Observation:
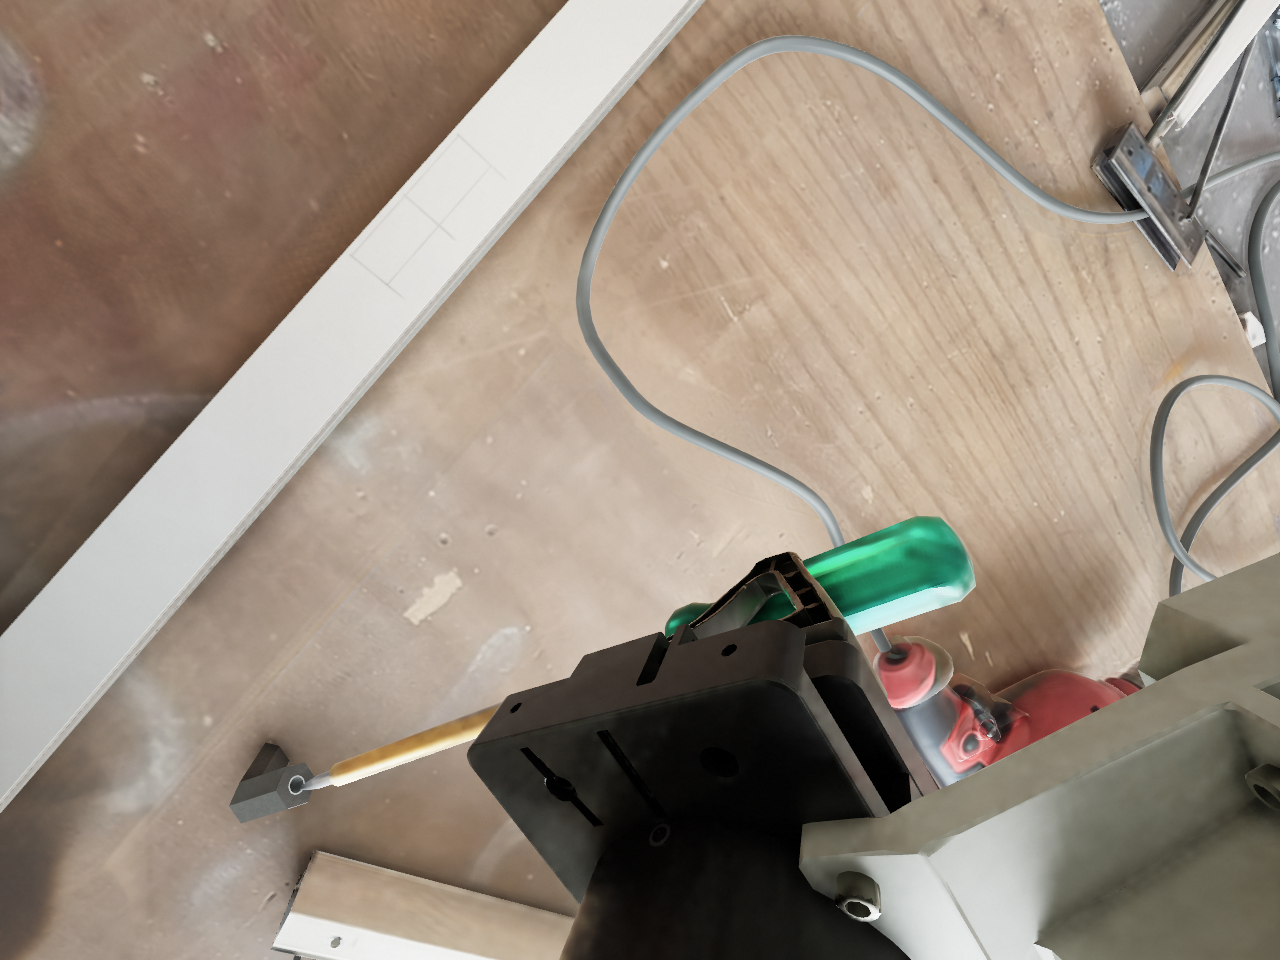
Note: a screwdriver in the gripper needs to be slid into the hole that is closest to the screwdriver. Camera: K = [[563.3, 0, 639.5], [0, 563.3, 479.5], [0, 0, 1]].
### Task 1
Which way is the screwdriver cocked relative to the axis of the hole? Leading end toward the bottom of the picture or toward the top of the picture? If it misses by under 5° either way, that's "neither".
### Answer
neither

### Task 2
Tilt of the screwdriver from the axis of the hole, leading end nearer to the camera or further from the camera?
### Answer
Further

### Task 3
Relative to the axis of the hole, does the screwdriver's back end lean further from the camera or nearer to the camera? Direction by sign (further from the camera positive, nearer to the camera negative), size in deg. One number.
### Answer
-5

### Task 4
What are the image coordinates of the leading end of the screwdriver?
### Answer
(301,787)

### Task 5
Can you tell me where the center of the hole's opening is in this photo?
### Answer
(296,784)

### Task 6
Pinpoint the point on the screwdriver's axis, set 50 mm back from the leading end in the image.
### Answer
(375,761)

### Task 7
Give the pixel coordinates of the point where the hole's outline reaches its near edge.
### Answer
(289,787)

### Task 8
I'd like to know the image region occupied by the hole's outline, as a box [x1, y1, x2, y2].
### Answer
[289, 776, 303, 793]

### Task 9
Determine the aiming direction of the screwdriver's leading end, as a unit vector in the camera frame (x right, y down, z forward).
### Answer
[-0.84, 0.42, 0.34]

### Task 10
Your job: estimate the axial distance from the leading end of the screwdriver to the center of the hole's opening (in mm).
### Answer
2.3 mm

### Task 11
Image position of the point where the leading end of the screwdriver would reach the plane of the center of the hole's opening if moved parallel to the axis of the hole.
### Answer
(298,788)
